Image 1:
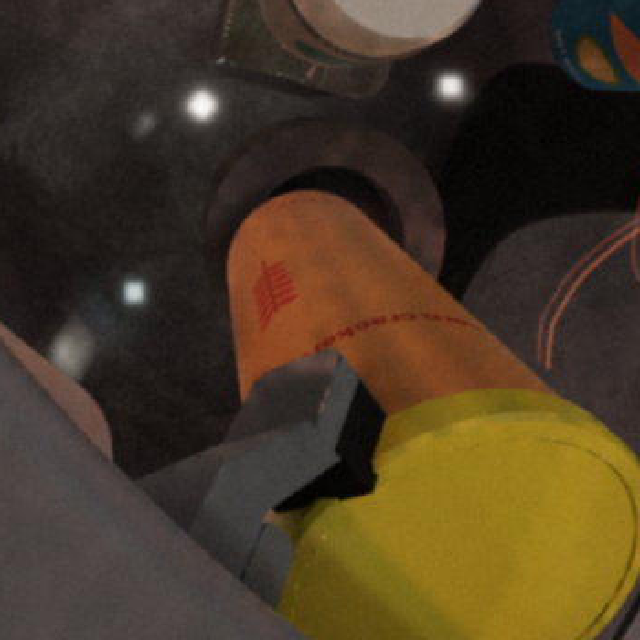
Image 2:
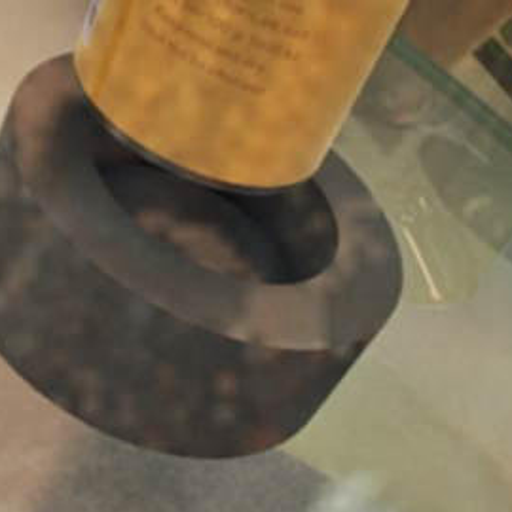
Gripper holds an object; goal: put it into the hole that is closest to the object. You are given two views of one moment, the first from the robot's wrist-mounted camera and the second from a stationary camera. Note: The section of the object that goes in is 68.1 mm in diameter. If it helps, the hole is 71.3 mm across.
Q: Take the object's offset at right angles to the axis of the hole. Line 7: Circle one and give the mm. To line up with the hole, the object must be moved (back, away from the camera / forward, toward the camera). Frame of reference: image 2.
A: Forward, toward the camera, 5.9 mm
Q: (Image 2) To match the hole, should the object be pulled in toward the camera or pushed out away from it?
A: Pulled in
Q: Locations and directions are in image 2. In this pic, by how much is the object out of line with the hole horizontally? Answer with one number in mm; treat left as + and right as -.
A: +13.8 mm
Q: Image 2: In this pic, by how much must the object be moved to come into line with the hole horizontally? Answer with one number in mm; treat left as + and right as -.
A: -13.8 mm
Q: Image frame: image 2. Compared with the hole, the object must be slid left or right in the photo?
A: Right
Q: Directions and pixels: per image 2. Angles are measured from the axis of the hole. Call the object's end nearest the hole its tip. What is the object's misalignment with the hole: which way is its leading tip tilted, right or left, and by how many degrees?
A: Right, 3 degrees
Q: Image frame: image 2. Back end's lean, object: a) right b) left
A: b
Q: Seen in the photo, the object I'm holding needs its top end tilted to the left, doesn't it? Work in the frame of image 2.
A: No
